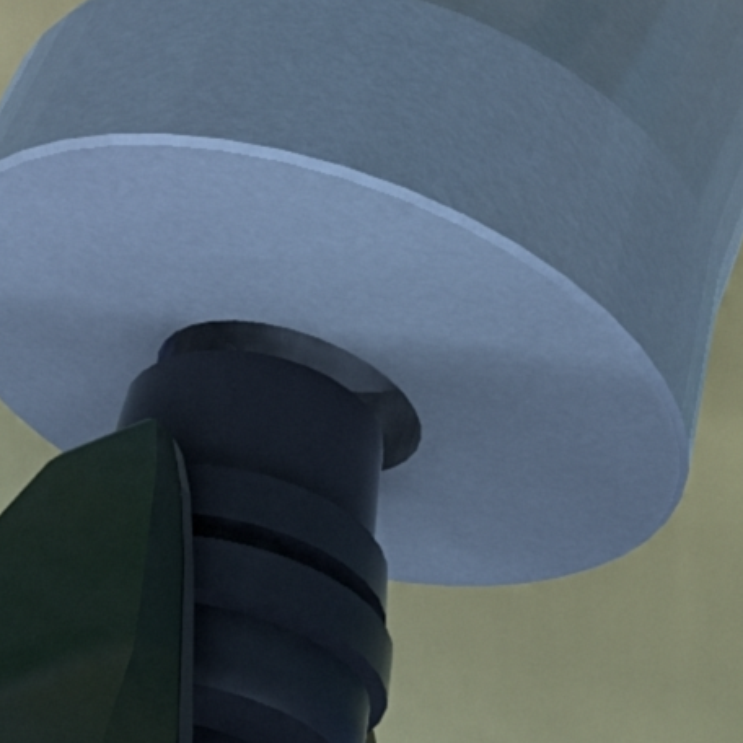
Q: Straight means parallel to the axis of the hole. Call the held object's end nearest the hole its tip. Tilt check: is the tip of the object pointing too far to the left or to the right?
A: left
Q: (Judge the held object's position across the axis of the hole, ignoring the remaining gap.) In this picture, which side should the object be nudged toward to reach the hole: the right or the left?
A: It should be nudged toward the right.
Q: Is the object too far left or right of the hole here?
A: left
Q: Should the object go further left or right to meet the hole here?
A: right
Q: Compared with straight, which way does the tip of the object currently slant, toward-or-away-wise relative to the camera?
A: Away from the camera
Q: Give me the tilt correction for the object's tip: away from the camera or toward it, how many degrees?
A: Toward the camera, 7°
